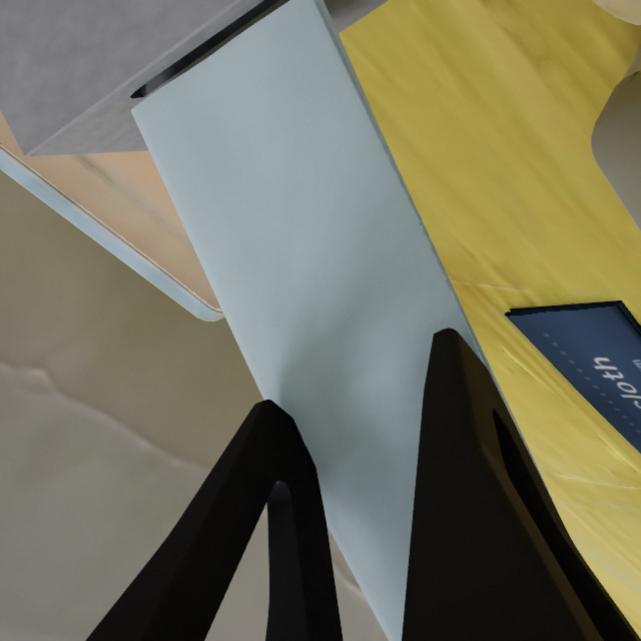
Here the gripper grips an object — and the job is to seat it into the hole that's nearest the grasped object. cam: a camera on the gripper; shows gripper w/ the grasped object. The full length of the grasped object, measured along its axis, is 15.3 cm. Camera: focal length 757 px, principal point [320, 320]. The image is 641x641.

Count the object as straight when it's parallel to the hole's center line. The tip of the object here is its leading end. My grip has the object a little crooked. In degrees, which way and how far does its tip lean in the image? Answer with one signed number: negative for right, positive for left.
-2°
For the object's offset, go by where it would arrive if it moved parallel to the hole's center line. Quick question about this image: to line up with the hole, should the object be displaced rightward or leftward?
It should be displaced rightward.
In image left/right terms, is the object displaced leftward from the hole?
Yes
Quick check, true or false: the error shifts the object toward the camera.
True
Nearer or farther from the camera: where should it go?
farther
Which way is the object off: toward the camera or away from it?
Toward the camera, 3.4 mm.
